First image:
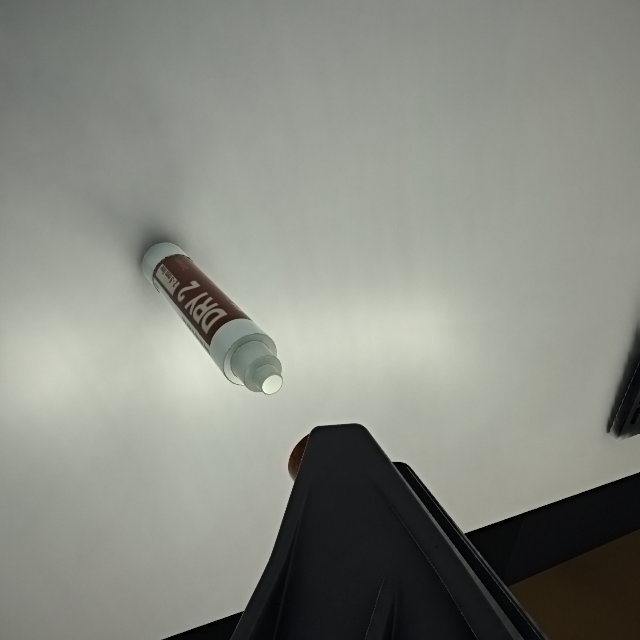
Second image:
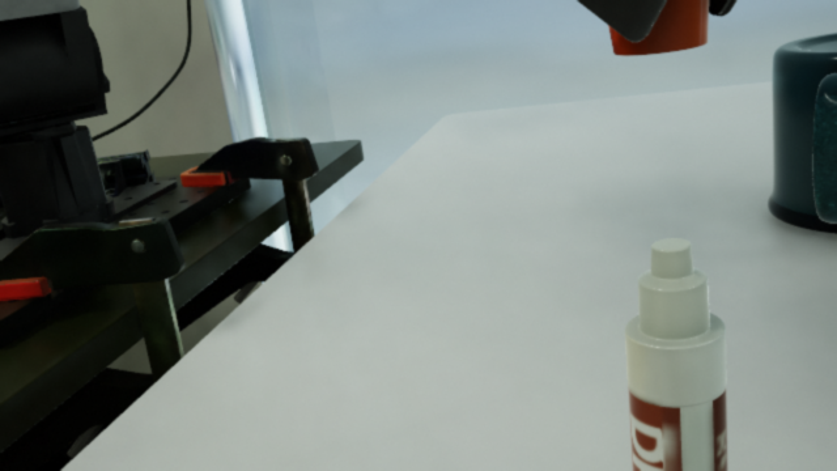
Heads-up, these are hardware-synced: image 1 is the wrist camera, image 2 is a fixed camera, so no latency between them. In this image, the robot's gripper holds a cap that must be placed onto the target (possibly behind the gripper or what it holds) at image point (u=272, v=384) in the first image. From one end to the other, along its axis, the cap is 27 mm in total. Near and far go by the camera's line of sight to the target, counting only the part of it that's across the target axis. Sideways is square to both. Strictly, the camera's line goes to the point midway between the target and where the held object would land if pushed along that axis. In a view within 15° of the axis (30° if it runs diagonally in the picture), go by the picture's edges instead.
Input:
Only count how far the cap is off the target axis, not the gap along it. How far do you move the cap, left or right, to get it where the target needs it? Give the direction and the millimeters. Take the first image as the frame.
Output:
3.5 mm right
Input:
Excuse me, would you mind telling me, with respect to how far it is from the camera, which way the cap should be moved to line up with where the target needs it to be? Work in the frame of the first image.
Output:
Farther from the camera
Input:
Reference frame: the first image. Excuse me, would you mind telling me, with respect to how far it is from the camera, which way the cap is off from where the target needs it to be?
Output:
Too near the camera
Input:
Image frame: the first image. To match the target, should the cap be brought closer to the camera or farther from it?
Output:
Farther
